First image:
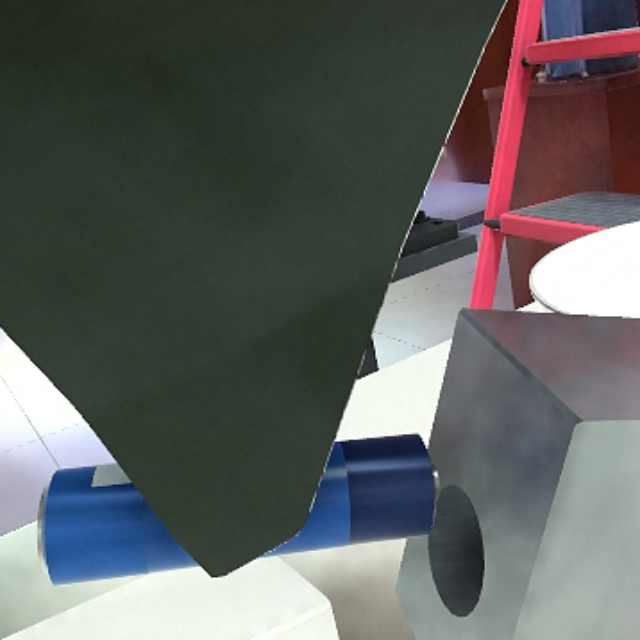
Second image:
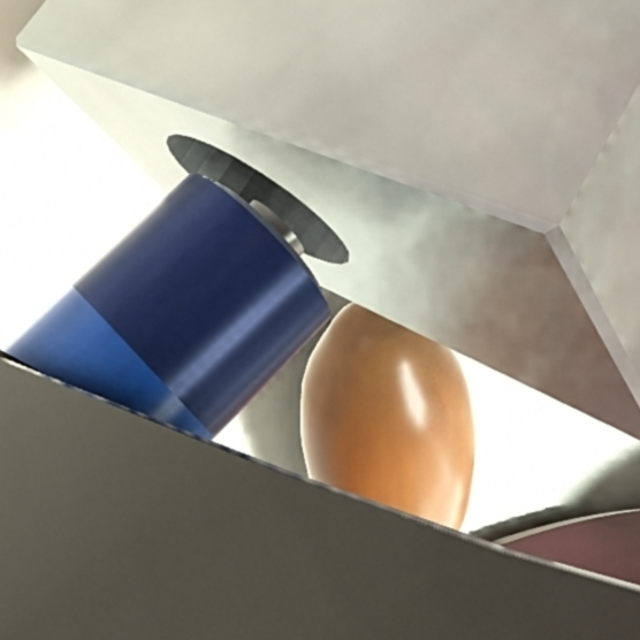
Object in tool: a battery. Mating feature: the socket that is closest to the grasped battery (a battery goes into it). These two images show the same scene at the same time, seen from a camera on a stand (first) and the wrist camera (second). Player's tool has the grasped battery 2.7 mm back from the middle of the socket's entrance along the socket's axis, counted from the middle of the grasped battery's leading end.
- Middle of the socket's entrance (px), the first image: [454, 549]
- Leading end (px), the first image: [434, 481]
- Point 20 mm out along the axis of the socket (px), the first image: [317, 562]
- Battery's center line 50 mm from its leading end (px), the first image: [50, 527]
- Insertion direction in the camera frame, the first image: [0.90, 0.06, 0.42]
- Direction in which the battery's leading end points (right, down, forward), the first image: [0.96, -0.04, 0.26]
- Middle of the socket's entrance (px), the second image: [255, 200]
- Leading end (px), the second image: [277, 226]
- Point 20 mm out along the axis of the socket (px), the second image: [111, 414]
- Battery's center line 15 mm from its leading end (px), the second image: [123, 378]
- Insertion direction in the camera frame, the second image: [0.55, -0.79, 0.27]
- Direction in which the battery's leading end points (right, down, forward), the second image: [0.71, -0.66, 0.24]
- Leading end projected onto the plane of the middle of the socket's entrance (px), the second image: [297, 196]
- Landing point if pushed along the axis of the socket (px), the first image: [451, 480]
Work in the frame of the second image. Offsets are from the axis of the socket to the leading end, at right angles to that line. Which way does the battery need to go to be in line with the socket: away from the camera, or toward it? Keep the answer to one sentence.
It needs to go away from the camera.
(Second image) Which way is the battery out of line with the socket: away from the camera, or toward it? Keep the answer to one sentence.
It is out of line toward the camera.
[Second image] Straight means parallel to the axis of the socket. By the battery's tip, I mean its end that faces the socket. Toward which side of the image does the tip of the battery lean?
Right
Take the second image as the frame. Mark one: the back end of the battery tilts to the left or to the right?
left
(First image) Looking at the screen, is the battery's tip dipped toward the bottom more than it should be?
No
